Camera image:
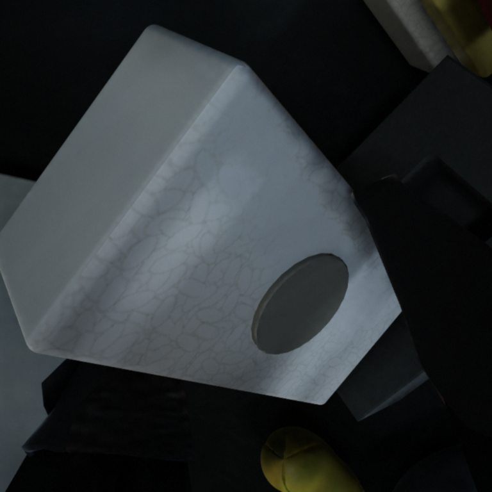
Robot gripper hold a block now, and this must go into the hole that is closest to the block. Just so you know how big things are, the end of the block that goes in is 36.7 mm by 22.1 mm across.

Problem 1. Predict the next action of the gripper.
Swing the block's rear end 11 deg toward the bottom of the picture and 5 deg to the near side, pivoting on its leading end. Twist it 13 deg clockwise, as seen from its rear end. Move the block 20 mm toward the top of the picture and 8 mm to the near side. Then slide it straight in.
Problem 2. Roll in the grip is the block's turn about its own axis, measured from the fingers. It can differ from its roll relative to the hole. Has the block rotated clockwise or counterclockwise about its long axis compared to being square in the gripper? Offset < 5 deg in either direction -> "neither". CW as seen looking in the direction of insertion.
counterclockwise
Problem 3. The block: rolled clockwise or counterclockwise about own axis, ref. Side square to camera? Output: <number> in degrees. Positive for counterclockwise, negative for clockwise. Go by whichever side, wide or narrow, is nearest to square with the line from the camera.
-10
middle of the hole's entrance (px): (403, 242)
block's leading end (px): (341, 314)
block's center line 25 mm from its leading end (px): (289, 283)
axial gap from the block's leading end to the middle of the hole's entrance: 6 mm
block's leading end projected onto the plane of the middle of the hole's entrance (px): (349, 314)
